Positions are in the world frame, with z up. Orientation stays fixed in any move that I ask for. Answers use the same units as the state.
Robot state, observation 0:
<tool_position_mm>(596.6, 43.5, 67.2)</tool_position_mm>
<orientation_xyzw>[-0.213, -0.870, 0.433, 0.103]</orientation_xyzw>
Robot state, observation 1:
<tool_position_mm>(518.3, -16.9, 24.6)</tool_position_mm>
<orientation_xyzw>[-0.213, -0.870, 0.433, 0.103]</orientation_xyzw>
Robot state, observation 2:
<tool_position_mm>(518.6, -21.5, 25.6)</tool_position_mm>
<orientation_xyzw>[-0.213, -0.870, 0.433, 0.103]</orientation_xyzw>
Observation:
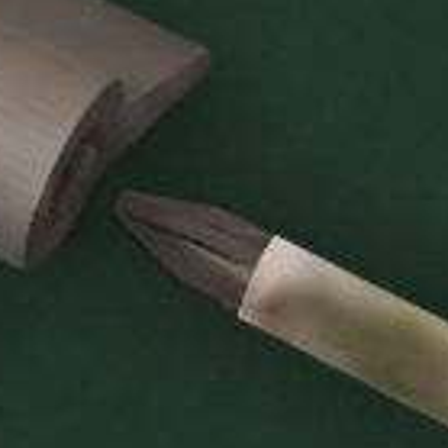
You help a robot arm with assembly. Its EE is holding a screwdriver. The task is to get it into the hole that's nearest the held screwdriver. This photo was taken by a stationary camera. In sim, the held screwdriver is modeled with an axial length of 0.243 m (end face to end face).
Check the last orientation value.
[-0.213, -0.870, 0.433, 0.103]

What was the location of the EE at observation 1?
(518.3, -16.9, 24.6)
